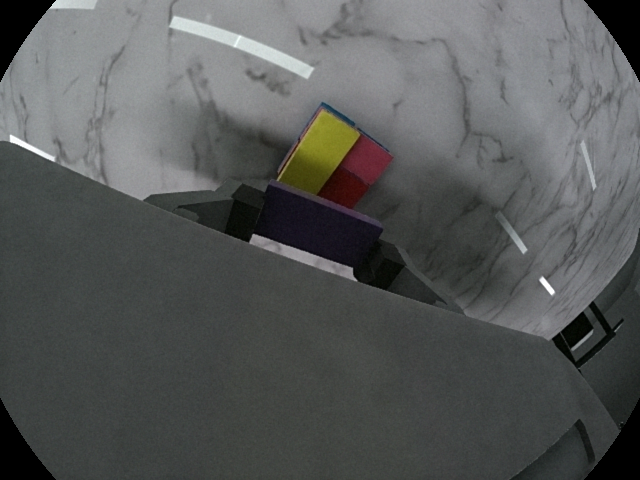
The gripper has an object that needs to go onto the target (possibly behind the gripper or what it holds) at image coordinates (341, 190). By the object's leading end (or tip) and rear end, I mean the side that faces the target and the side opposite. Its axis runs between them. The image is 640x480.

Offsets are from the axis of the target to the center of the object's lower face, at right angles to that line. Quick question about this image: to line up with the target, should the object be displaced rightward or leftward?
It should be displaced rightward.
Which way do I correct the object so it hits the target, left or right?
right
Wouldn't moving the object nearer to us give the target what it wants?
No
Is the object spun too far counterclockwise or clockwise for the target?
Counterclockwise
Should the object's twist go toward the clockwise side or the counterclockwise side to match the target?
clockwise
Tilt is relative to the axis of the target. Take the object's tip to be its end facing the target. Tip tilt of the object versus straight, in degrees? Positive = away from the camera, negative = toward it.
+7°
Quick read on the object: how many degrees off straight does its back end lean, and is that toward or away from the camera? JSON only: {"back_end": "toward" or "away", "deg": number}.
{"back_end": "toward", "deg": 7}
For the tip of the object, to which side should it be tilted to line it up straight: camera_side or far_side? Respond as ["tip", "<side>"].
["tip", "camera_side"]
